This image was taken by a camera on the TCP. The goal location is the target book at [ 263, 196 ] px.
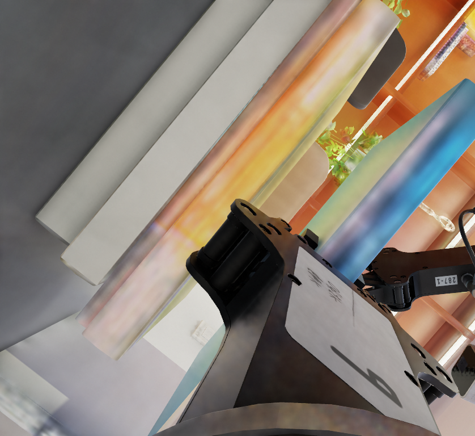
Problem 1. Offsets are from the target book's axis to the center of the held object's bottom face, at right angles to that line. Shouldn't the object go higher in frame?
Yes
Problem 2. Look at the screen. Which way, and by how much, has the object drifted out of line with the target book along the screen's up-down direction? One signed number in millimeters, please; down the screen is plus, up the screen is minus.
+23.9 mm
